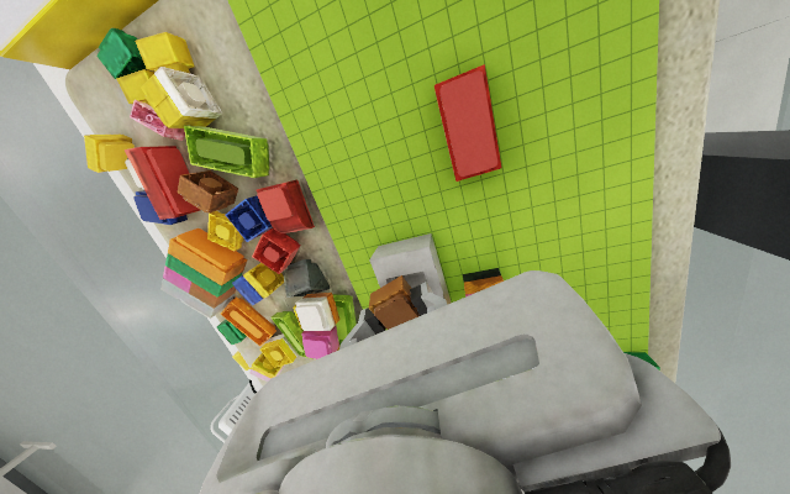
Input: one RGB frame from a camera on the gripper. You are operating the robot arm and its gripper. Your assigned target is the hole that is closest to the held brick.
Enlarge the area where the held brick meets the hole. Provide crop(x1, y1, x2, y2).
crop(330, 220, 460, 350)
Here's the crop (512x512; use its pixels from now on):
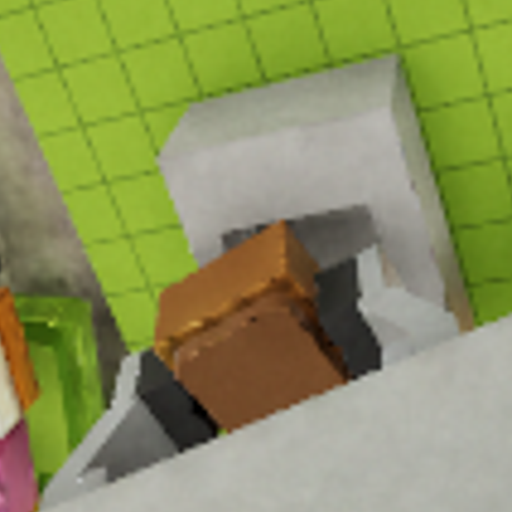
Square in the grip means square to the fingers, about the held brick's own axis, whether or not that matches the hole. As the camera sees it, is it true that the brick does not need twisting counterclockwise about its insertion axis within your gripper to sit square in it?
Yes
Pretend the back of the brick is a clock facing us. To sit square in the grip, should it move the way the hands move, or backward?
It should move the way the hands move, 6°.
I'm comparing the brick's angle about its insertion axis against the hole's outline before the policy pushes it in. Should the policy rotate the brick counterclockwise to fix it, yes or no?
No.
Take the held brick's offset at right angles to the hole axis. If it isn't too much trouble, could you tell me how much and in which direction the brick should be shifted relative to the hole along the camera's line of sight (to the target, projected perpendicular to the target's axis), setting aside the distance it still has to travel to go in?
4.4 mm toward the camera
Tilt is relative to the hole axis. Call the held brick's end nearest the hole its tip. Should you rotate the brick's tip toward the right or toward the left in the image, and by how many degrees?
Toward the right, 11°
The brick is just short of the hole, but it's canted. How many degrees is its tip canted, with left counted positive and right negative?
+11°
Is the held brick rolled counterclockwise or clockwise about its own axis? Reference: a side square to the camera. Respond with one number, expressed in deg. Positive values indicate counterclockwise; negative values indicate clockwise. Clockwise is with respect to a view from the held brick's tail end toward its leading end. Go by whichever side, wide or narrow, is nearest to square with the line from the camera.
33
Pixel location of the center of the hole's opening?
(314, 284)
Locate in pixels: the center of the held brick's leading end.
(262, 307)
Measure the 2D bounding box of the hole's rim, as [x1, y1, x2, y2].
[218, 202, 409, 358]
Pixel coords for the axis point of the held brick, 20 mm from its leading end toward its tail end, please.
(263, 369)
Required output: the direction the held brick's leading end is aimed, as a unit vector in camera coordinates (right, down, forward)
[-0.01, -0.41, 0.91]
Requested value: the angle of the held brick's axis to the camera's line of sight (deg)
36 deg
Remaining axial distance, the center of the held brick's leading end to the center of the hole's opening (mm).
7.2 mm
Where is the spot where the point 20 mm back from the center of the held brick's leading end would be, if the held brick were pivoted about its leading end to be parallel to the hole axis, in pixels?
(244, 367)
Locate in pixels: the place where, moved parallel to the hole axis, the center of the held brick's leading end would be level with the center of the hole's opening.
(267, 288)
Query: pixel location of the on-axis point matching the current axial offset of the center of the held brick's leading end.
(310, 303)
